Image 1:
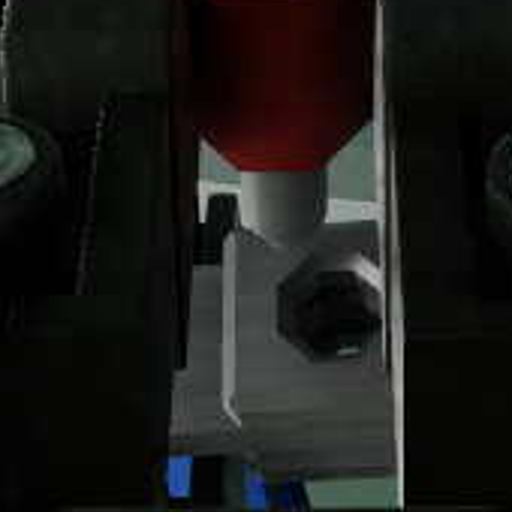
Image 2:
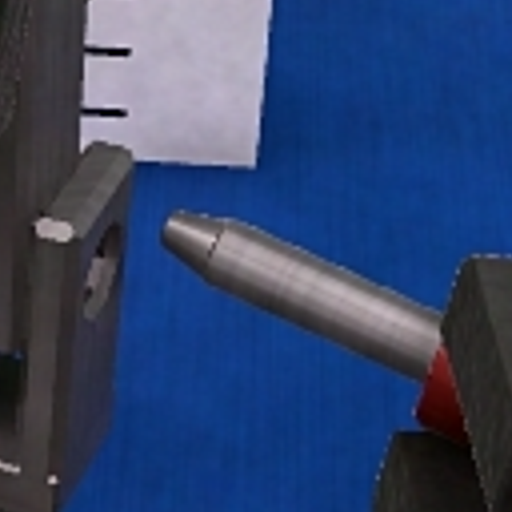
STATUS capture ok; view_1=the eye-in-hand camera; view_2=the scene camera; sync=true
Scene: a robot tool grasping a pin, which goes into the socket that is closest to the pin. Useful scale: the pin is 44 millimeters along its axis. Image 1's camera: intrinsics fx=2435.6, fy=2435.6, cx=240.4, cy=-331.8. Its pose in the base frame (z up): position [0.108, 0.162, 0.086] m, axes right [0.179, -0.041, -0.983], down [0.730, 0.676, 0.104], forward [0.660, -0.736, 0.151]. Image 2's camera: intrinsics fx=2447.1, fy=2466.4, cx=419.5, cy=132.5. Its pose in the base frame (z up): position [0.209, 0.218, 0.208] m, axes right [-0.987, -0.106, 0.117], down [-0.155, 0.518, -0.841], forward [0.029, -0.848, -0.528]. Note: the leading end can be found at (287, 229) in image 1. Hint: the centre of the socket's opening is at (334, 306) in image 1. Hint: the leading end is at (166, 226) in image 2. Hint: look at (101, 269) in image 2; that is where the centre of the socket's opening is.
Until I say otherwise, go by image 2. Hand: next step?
Tilt the pin's back end 9 degrees toward the top of the picture, pivoting on its leading end. Move the pin 0.004 m toward the bottom of the picture and 0.001 m toward the viewer. Then guide it straight in.
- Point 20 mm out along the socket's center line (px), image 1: (288, 150)
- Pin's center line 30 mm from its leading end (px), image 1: (274, 17)
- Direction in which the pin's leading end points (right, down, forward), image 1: [0.04, 0.55, 0.84]
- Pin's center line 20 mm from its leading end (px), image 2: (422, 344)
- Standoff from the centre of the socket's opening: 0.003 m
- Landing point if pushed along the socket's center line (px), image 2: (122, 214)
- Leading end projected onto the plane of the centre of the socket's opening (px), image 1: (294, 254)

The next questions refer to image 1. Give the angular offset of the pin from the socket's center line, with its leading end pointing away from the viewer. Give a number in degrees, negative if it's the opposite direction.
7

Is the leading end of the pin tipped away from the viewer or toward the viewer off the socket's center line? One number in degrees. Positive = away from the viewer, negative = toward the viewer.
7
